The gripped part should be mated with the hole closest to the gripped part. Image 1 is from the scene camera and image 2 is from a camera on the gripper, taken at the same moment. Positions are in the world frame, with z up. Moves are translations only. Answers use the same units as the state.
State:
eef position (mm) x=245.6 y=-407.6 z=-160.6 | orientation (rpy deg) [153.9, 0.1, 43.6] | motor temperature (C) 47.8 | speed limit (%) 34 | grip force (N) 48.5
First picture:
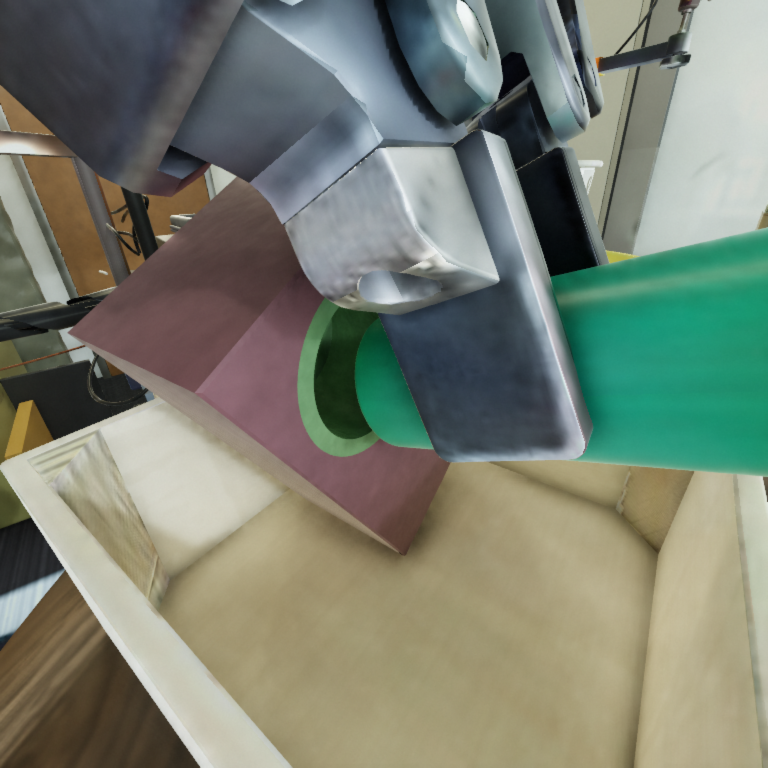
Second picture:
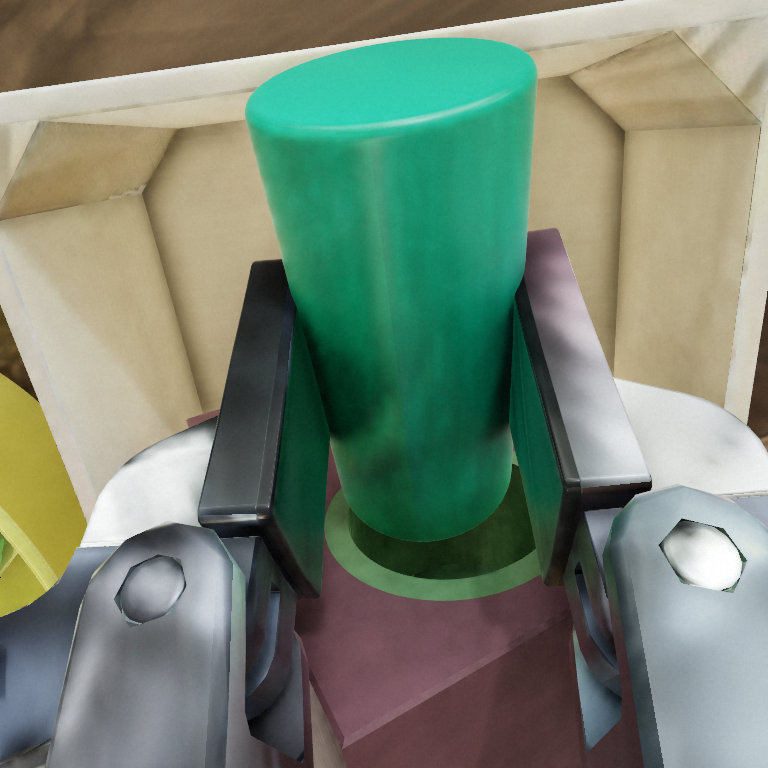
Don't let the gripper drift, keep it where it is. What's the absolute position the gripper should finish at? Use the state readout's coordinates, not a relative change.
x=245.6 y=-407.6 z=-160.6
